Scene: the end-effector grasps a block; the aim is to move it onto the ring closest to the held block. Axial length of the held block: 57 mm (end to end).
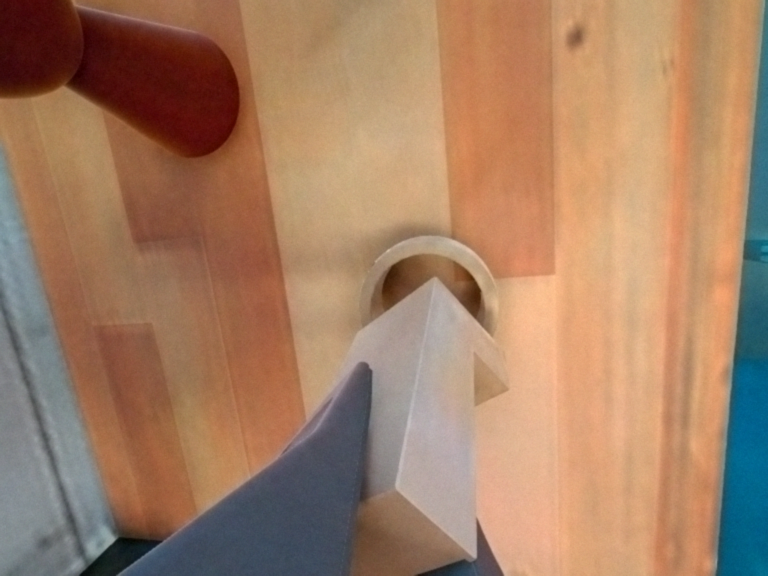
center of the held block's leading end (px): (428, 341)
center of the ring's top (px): (426, 310)
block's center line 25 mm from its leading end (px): (416, 408)
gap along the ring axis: 5.3 mm
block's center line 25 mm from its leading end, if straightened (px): (419, 383)
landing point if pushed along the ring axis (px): (429, 335)

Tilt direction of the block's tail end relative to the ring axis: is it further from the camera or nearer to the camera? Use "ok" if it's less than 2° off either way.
further

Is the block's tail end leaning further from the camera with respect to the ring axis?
yes

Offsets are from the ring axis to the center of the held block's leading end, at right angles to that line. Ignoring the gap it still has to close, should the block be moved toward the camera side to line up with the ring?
Yes

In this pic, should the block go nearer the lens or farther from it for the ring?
Nearer

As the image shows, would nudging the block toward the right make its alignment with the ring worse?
Yes

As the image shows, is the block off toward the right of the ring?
Yes

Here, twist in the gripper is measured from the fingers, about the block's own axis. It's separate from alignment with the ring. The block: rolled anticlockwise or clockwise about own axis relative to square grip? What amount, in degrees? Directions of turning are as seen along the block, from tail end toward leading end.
7° clockwise
